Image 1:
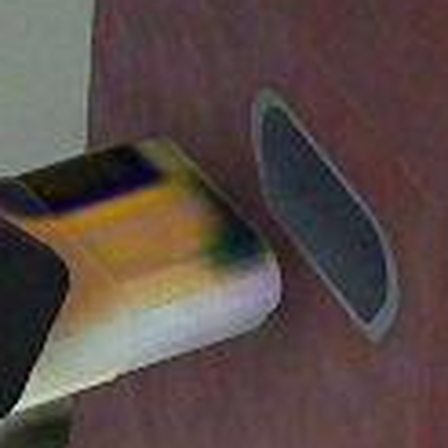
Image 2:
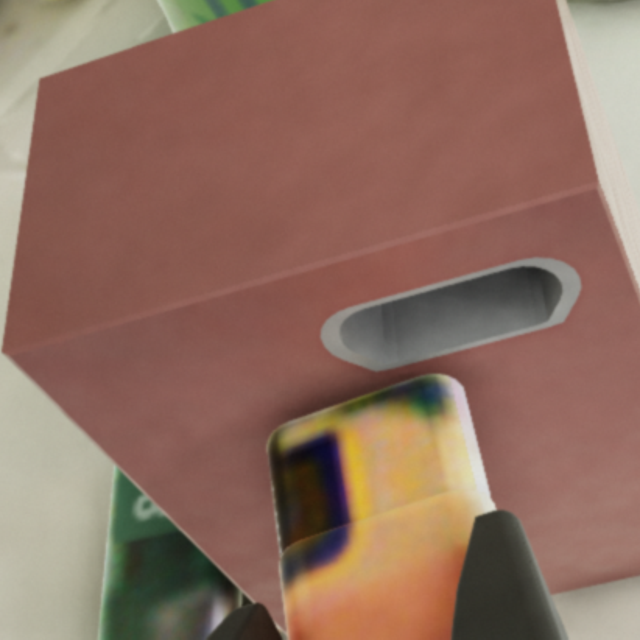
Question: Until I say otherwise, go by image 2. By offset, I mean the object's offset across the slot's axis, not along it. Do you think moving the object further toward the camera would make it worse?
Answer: No

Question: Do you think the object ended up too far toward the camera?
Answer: No

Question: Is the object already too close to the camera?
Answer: No

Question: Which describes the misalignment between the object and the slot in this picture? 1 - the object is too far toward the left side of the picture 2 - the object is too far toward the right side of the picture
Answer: 1

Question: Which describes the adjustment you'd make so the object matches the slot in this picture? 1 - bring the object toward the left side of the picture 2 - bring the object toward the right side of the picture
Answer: 2

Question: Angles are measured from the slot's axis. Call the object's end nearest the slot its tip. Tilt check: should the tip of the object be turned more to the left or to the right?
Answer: right

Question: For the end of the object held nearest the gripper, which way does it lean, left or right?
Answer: right
